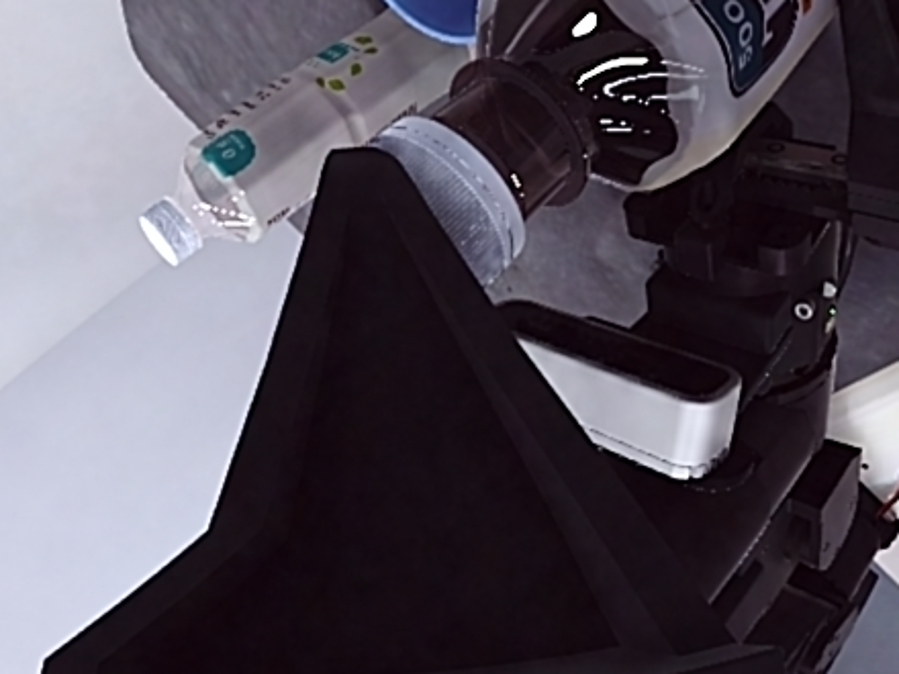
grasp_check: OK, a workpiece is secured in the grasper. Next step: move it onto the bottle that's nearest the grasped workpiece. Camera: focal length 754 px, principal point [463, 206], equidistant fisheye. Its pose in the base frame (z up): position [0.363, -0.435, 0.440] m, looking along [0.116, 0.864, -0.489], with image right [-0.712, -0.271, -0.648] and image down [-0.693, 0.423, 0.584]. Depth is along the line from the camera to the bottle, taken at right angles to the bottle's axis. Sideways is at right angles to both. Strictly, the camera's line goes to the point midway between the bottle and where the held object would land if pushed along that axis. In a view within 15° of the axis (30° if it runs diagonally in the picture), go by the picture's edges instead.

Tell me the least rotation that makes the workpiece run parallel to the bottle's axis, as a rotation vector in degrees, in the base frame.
[4, 1, 0]
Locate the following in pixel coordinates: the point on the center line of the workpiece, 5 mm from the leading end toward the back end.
[435, 208]
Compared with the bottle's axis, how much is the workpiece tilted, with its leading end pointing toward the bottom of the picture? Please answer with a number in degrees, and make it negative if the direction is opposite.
-1
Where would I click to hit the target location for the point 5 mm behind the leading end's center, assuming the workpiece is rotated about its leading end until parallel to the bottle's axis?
[435, 206]
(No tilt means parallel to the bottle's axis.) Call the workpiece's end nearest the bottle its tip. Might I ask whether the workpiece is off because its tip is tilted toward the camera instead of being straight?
Yes
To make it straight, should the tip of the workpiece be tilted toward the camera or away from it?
The tip should be tilted 4° away from the camera.
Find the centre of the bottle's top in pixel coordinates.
[466, 179]
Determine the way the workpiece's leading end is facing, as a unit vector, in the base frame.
[0.01, -0.07, -1.00]
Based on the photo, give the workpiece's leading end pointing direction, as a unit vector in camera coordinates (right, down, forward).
[0.66, -0.62, 0.43]
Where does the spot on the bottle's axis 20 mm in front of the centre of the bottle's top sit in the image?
[384, 251]
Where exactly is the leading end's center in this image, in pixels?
[455, 189]
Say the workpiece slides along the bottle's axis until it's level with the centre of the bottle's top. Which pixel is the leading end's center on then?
[466, 179]
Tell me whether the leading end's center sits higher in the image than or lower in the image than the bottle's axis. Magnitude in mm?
0.1 mm lower
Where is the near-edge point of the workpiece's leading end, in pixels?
[488, 160]
